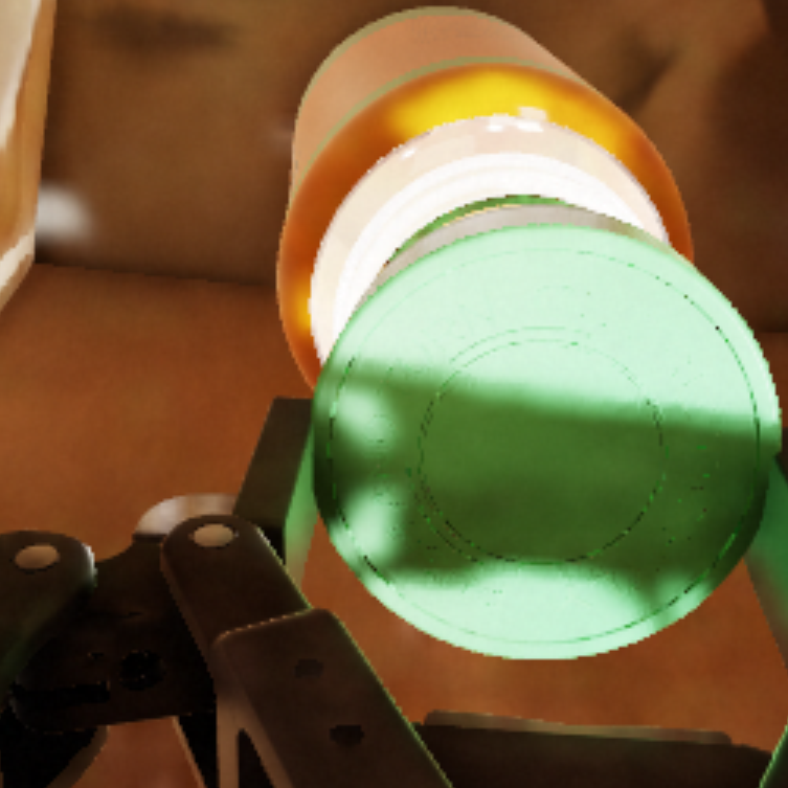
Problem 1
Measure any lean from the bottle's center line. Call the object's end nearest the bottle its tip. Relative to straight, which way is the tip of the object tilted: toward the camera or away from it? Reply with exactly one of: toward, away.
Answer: away

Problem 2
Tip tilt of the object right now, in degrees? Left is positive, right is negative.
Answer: -4.2°

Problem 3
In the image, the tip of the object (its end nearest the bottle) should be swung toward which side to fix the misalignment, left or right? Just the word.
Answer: left
